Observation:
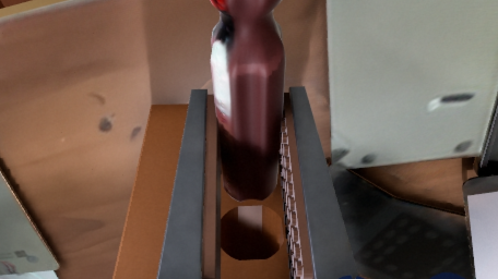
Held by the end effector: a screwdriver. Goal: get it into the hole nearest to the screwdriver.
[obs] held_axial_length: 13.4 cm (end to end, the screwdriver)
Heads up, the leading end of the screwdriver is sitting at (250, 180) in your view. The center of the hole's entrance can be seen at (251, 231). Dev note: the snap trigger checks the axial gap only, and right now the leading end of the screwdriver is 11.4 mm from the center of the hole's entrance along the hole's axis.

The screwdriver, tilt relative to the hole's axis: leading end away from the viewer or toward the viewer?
Away

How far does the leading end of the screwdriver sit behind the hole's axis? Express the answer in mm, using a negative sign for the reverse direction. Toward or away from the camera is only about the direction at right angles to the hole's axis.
12.2
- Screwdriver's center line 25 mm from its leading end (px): (249, 133)
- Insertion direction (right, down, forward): [0.00, 0.80, 0.60]
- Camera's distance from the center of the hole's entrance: 15.8 cm
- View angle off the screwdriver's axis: 33 deg
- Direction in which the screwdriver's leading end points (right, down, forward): [0.02, 0.66, 0.75]
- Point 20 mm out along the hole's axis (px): (252, 188)
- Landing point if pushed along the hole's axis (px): (249, 203)
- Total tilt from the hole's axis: 12 deg
